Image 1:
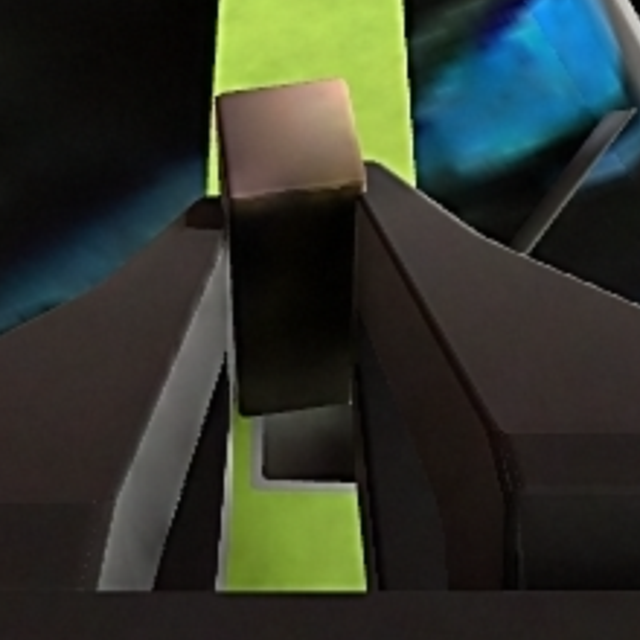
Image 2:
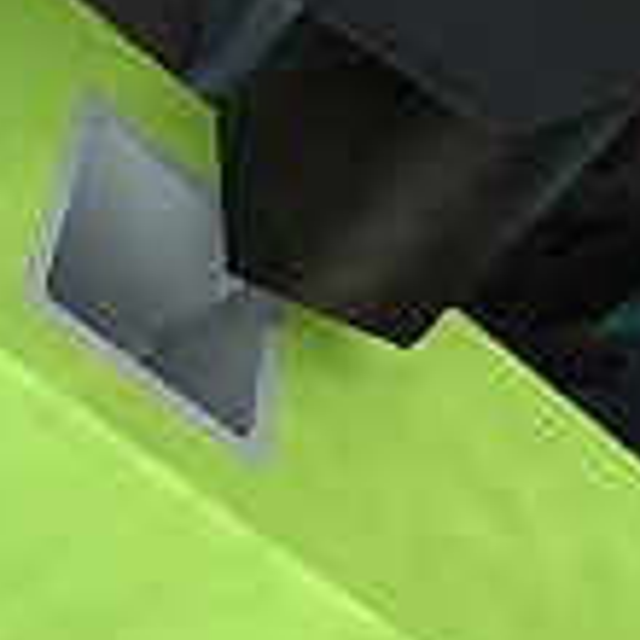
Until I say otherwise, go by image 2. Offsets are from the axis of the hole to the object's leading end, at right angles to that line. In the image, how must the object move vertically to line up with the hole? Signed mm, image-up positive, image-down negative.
+2 mm
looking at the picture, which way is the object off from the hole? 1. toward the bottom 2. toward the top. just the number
1
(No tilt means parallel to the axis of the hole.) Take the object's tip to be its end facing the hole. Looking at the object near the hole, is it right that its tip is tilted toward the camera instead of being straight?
No
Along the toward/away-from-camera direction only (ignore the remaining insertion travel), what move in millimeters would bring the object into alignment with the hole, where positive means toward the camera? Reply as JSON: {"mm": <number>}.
{"mm": 5}
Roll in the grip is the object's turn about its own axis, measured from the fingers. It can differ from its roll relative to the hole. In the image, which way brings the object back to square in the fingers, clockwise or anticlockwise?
clockwise
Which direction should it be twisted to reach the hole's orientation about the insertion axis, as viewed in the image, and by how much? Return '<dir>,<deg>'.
clockwise,9
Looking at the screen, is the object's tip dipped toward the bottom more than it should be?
Yes
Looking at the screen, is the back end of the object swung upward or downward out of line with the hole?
upward
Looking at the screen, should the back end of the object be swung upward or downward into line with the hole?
downward
